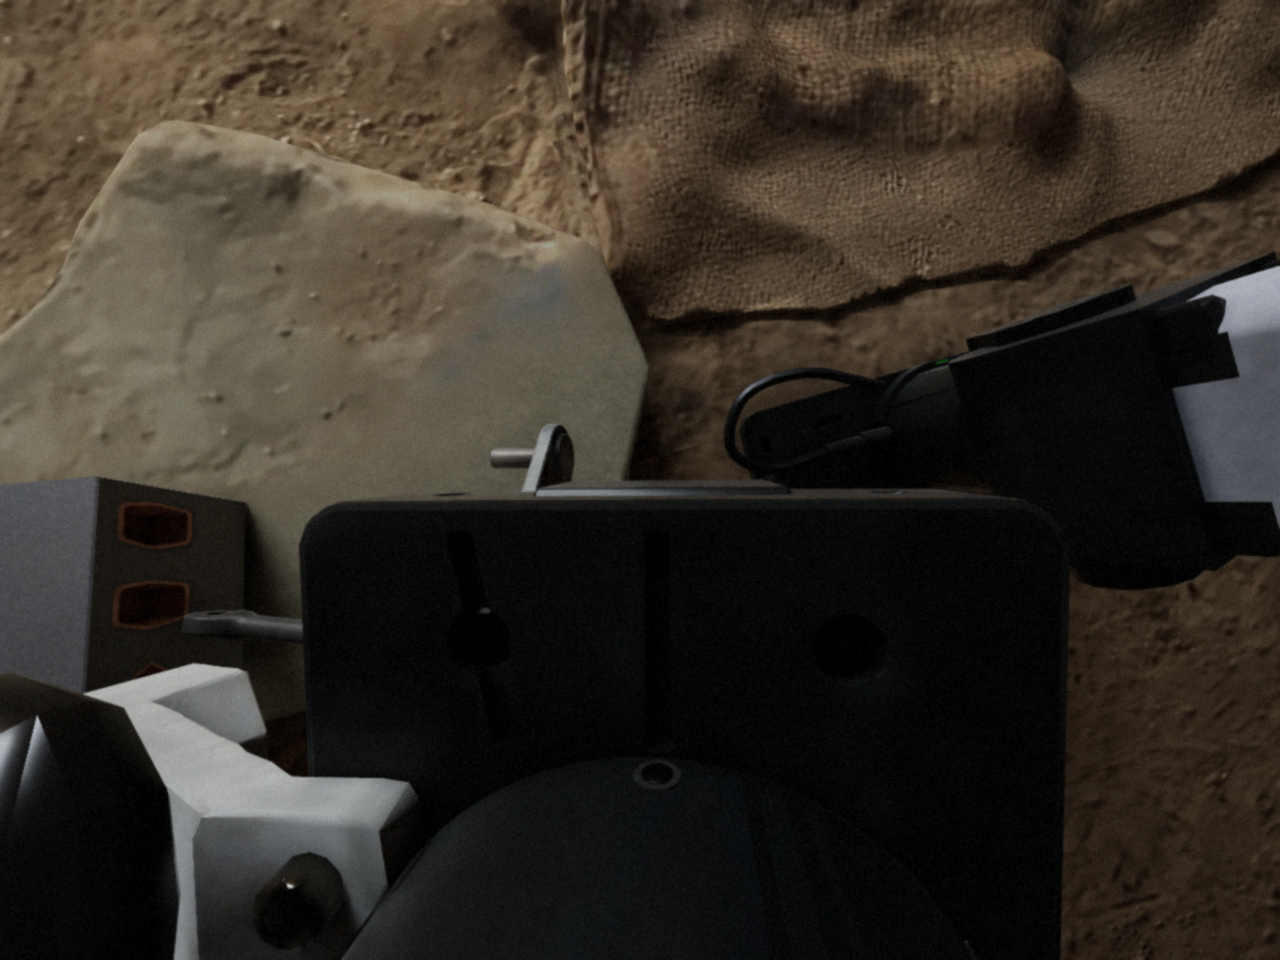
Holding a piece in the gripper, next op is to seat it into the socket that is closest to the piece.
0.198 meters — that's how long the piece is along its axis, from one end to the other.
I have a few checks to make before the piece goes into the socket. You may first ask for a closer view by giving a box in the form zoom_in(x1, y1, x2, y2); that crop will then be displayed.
zoom_in(50, 460, 370, 780)
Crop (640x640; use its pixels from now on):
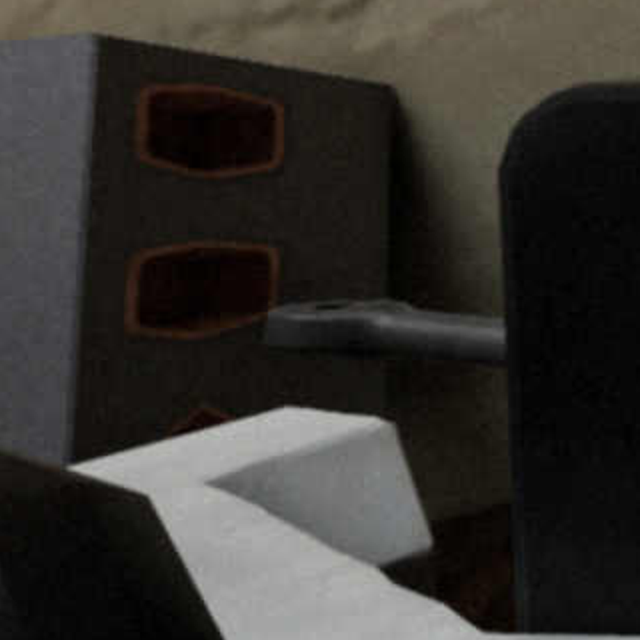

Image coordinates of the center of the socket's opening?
(208,288)

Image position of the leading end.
(293,321)

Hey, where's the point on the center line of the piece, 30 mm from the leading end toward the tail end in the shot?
(452,331)

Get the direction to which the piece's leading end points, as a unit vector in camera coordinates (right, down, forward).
[-0.99, -0.01, 0.17]

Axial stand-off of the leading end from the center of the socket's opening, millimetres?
10.6 mm

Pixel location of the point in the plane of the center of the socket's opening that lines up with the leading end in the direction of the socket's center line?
(224,329)

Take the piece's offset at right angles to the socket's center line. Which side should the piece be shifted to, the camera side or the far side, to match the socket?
The camera side, 3.4 mm.

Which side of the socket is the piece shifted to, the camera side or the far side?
The far side, 3.4 mm.

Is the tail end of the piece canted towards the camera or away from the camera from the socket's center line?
towards

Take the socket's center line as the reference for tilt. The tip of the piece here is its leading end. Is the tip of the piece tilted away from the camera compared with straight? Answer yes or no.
yes

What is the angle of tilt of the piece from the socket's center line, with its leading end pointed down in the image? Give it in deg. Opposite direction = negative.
-8

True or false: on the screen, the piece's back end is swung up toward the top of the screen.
False

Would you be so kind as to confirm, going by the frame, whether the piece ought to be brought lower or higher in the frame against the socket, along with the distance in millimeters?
Higher, 6.8 mm
